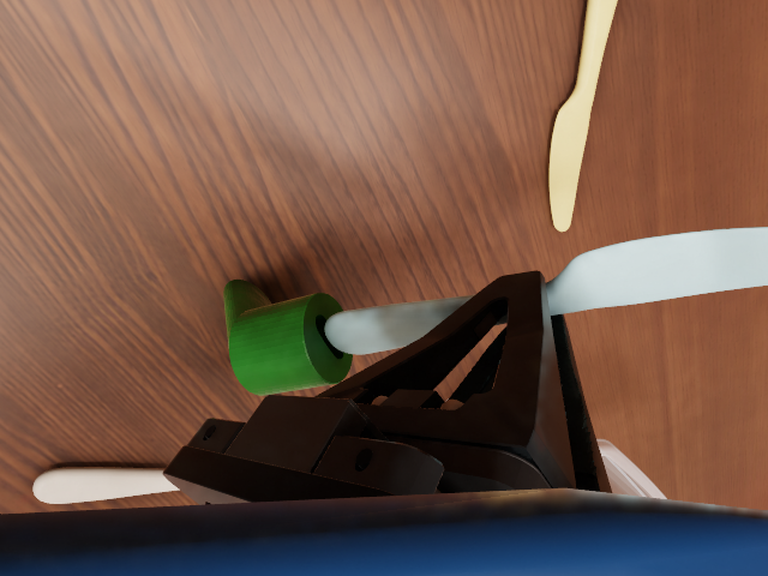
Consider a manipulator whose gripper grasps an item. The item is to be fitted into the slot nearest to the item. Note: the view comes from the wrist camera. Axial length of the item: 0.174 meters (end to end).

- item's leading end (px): (330, 337)
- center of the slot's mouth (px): (330, 337)
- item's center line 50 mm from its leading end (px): (433, 320)
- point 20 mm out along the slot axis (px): (372, 328)
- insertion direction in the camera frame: [-0.89, 0.21, 0.40]
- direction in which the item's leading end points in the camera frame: [-0.81, 0.18, 0.56]
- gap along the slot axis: 0 mm
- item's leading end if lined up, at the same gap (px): (330, 337)
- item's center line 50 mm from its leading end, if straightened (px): (442, 314)
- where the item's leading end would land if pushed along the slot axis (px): (329, 337)
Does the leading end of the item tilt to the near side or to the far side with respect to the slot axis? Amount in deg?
far side, 10.4°
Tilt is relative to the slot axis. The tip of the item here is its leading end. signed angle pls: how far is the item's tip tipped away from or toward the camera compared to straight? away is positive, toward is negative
+10.4°
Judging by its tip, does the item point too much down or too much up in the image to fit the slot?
up
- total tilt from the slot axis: 10.5°
